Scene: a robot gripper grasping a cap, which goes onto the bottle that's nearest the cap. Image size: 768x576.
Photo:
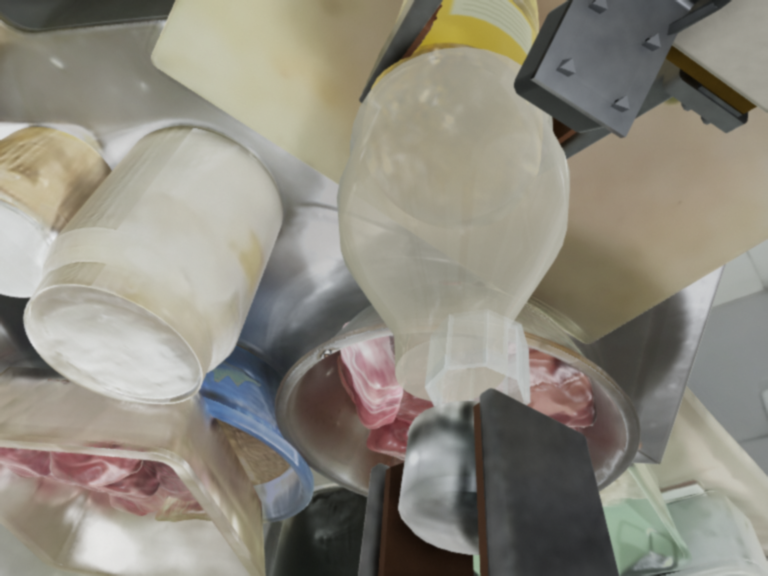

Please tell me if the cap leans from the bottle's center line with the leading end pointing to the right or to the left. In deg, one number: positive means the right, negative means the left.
0
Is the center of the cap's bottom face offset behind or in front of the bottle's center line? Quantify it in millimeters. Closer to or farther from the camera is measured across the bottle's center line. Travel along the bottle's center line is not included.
4.1 mm behind
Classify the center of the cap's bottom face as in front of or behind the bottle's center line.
Behind
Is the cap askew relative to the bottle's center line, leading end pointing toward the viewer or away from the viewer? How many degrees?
2° away
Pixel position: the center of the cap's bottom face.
(473, 442)
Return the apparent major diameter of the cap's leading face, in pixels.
133
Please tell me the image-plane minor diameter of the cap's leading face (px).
77
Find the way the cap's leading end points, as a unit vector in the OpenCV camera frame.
[0.14, -0.66, 0.73]
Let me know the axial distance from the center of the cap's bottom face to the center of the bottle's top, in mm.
10.1
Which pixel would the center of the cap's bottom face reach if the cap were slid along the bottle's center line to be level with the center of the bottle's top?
(474, 405)
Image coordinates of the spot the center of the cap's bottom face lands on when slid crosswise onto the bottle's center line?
(476, 432)
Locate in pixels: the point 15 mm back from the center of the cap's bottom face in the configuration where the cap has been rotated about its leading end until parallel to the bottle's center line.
(470, 504)
